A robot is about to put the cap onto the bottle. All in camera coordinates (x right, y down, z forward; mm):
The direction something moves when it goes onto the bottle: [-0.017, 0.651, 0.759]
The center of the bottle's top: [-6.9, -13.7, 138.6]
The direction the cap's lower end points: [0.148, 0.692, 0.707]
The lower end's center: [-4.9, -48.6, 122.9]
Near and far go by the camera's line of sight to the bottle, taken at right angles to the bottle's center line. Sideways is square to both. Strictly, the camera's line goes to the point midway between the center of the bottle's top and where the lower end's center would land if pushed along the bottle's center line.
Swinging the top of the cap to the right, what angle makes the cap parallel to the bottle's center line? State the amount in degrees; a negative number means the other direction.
9
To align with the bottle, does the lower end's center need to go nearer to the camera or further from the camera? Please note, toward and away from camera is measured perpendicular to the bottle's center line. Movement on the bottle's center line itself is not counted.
nearer
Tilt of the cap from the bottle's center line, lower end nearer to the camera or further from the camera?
nearer
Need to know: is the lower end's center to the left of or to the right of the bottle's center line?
right
